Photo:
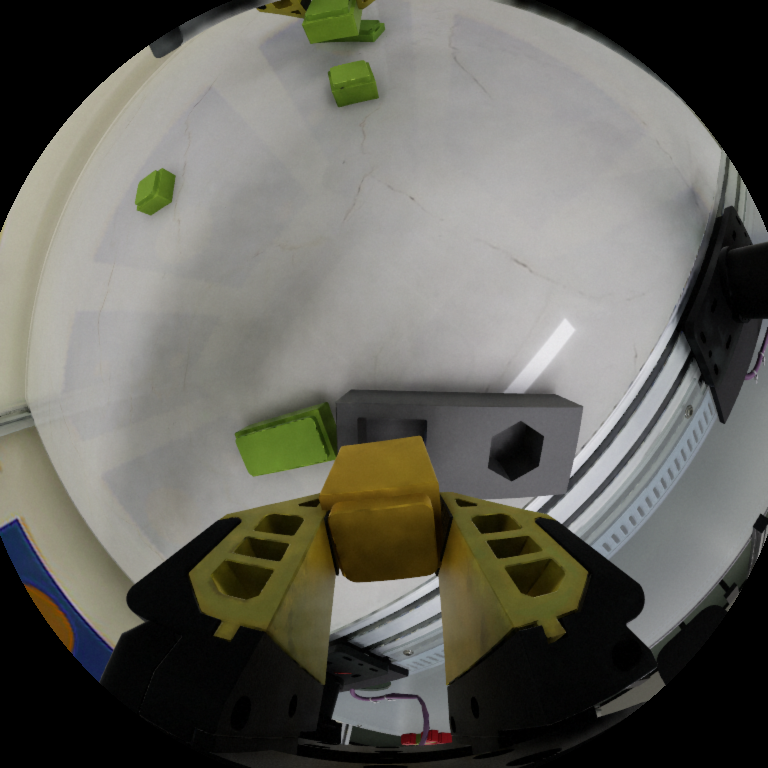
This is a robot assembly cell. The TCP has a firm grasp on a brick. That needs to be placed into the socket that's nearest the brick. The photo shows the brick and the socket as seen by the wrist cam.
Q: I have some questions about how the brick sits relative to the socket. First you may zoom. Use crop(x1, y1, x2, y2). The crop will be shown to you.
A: crop(270, 390, 470, 590)
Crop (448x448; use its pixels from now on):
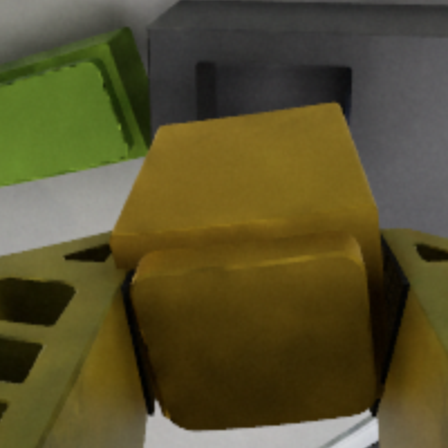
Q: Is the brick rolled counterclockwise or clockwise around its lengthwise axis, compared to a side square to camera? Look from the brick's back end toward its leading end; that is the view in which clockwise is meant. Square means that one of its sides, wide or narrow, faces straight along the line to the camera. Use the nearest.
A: Counterclockwise
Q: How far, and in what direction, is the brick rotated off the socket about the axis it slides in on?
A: 9 degrees counterclockwise
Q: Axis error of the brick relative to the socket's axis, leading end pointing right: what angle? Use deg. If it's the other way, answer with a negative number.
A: -5
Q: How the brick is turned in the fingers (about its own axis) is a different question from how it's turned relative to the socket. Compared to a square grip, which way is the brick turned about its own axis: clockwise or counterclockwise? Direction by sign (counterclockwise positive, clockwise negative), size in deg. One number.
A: 10
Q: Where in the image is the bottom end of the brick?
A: [261, 196]
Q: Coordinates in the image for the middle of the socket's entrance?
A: [272, 137]
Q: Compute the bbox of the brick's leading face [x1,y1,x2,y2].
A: [156, 100, 357, 278]
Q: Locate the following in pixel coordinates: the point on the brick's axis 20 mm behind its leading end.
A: [260, 254]
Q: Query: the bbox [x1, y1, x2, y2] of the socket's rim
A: [195, 61, 352, 206]
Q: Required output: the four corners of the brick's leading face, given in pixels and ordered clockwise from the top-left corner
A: [156, 125], [339, 100], [357, 257], [190, 278]
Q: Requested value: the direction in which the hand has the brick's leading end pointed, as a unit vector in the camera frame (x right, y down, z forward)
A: [0.01, -0.13, 0.99]
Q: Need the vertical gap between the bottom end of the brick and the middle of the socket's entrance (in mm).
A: 29.2 mm
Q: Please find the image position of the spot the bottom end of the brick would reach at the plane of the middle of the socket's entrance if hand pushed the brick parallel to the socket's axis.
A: [274, 135]
